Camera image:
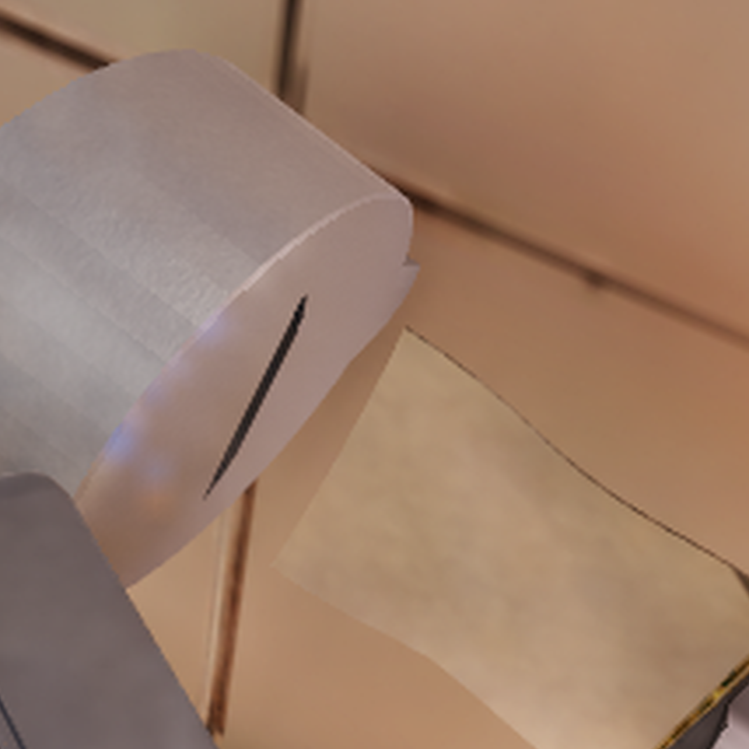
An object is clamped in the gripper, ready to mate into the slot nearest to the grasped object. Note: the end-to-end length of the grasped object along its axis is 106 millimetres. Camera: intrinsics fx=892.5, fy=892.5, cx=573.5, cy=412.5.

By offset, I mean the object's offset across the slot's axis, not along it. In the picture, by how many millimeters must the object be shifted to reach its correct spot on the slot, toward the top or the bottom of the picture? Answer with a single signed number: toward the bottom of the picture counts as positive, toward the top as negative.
+2 mm
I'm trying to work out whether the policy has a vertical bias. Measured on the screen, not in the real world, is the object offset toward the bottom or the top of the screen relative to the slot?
Top
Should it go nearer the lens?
No
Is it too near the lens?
Yes
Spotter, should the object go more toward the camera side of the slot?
No
